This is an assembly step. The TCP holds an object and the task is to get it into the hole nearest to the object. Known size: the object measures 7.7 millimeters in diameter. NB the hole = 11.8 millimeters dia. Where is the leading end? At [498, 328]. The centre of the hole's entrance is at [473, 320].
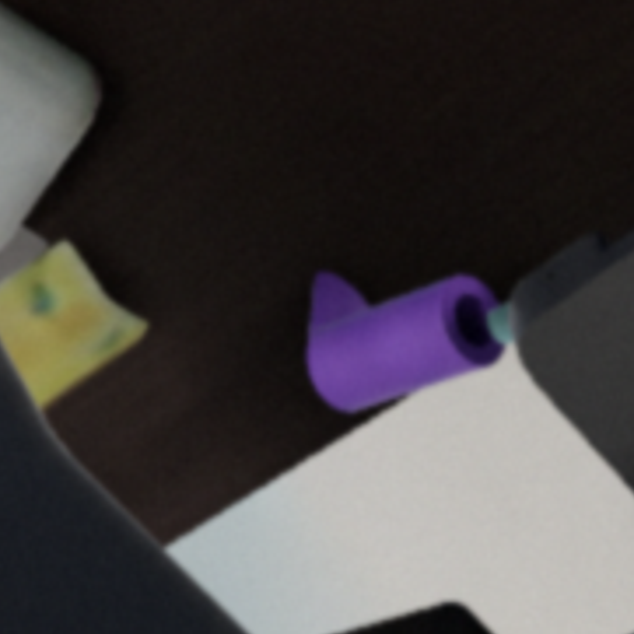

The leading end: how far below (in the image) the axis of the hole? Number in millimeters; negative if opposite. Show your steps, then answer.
Leading end at [498, 328], hole at [473, 320]
Gap along the axis ≈ 4.8 mm
Pushed straight in, it lands at [480, 334]
Its miss has a component of 16.0 px down in the image
Scale that way ≈ 4.84 px/mm
Offset = 16.0 / 4.84 = 3.3 mm
Final answer: 3.3
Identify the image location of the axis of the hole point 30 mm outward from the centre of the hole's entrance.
[587, 280]
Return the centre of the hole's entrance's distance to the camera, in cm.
46.3 cm
